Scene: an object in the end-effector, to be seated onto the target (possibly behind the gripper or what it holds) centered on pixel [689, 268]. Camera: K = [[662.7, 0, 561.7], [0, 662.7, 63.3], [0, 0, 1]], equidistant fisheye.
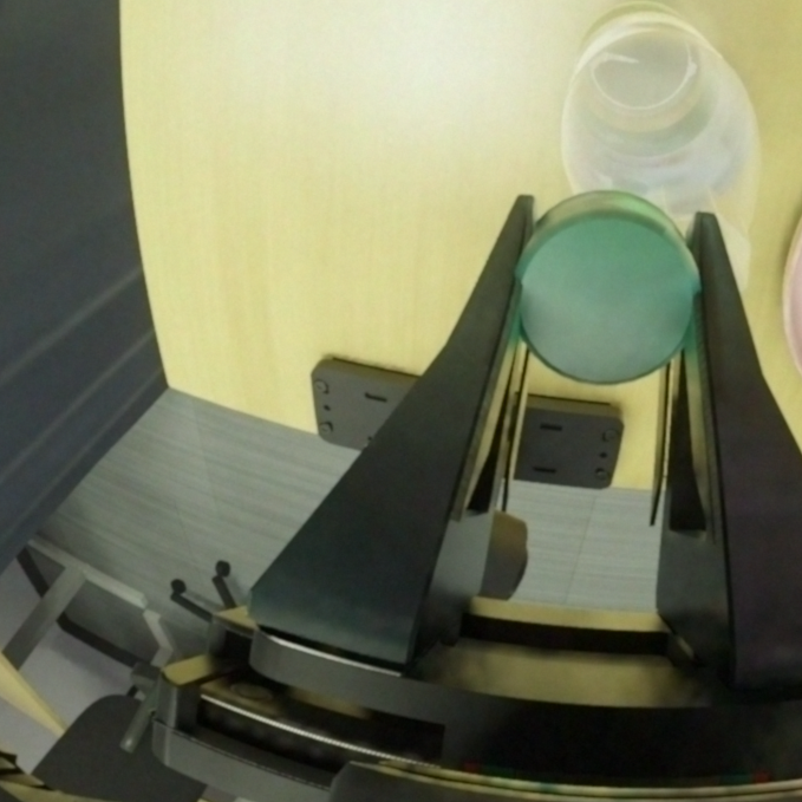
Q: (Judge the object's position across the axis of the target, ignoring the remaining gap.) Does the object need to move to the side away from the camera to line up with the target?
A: Yes
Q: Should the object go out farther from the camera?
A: Yes
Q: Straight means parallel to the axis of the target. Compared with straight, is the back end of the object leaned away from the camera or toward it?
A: Toward the camera
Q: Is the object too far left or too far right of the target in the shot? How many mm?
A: Left, 16.0 mm
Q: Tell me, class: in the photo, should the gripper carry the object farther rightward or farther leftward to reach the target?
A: It should carry it farther rightward.
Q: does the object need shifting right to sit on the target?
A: yes
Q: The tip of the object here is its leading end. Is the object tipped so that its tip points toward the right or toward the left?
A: Its tip points toward the left.
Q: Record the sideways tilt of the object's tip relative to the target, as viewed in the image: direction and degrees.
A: Left, 3°
